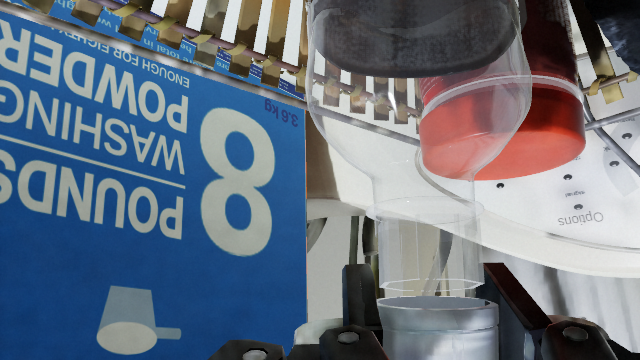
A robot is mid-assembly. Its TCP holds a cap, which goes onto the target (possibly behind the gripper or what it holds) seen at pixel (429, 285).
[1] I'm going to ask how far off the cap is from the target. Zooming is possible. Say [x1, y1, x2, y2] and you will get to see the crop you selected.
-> [320, 130, 550, 360]
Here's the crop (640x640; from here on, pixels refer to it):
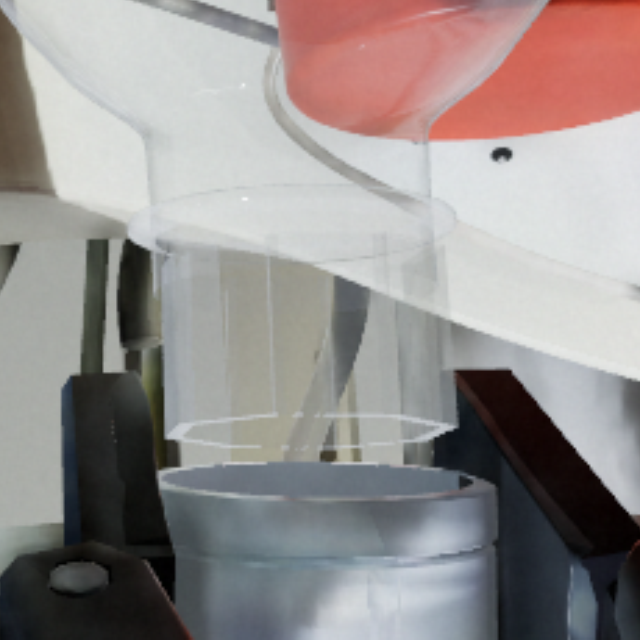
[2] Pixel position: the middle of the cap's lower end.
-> (314, 478)
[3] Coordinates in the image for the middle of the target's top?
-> (305, 432)
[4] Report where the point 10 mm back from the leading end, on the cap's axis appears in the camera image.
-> (316, 594)
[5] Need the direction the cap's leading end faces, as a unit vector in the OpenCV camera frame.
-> [0.00, -1.00, 0.09]
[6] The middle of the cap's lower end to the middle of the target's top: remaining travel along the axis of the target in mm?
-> 4 mm
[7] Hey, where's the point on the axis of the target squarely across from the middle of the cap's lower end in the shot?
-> (308, 482)
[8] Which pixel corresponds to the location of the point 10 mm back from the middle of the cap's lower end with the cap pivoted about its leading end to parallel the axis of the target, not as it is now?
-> (319, 595)
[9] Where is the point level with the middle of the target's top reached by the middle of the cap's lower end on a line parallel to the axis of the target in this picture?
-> (311, 427)
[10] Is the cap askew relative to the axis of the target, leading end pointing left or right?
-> Right
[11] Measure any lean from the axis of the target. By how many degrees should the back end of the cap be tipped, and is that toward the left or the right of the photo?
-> 2°, toward the right.
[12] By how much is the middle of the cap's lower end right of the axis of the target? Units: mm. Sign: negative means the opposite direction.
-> 1
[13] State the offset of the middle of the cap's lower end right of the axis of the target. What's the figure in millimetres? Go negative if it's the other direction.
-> 1
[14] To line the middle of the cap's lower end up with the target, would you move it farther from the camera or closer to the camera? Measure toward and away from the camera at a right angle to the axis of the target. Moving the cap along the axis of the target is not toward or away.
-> Farther
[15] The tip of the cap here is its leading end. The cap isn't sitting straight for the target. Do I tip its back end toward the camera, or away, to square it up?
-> Toward
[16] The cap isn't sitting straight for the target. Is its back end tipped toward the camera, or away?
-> Away
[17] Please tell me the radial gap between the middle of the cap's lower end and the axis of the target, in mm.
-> 4 mm
